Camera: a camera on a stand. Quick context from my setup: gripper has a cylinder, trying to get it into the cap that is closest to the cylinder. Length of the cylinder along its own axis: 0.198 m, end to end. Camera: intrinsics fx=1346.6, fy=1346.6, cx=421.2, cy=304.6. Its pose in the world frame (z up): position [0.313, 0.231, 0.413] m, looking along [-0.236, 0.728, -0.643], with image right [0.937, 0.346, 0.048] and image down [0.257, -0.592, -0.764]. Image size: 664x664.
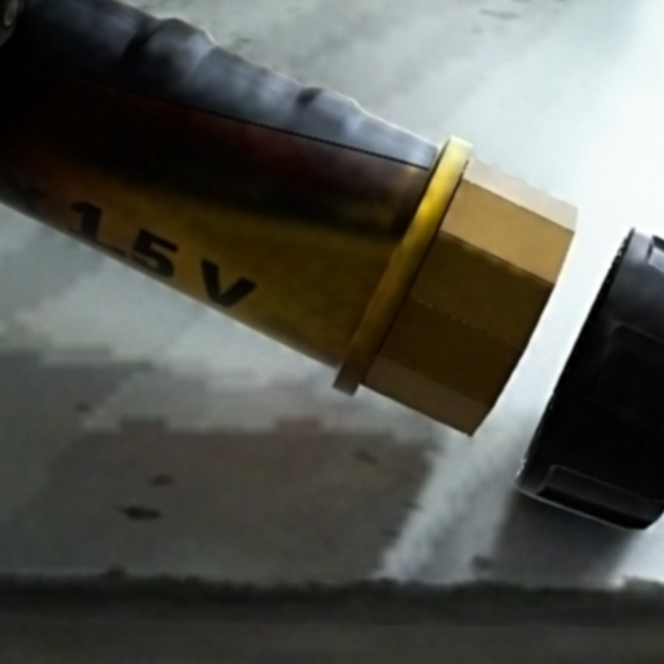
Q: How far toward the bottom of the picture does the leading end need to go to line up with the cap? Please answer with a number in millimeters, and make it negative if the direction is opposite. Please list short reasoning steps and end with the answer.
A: Leading end at [520, 323], cap at [572, 355]
Gap along the axis ≈ 10.9 mm
Pushed straight in, it lands at [575, 348]
Its miss has a component of 8.4 px toward the top of the picture
Scale that way ≈ 5.54 px/mm
Offset = 8.4 / 5.54 = 1.5 mm
Final answer: 1.5
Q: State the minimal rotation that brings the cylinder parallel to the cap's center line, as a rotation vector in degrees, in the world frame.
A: [-1, -6, -5]
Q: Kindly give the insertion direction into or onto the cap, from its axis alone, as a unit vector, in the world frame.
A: [0.98, 0.00, -0.21]
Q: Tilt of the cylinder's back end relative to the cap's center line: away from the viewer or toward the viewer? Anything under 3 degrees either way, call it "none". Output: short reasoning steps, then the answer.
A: If it were straight, the cylinder would be seen about 92° from end-on
It's seen about 83° from end-on
Its back end leans 92 - 83 = 9° toward the viewer, so its leading end points away from the viewer
Final answer: toward
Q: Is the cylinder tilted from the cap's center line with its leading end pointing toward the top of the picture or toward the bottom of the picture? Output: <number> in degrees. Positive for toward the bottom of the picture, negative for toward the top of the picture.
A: 1
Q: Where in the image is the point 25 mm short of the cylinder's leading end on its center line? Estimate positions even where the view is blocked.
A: [395, 263]
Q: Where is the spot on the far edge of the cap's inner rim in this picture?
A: [570, 354]
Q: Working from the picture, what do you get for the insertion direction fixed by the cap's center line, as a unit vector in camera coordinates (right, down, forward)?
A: [0.91, 0.41, -0.10]
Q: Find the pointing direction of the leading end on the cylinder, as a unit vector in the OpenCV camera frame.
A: [0.90, 0.43, 0.05]
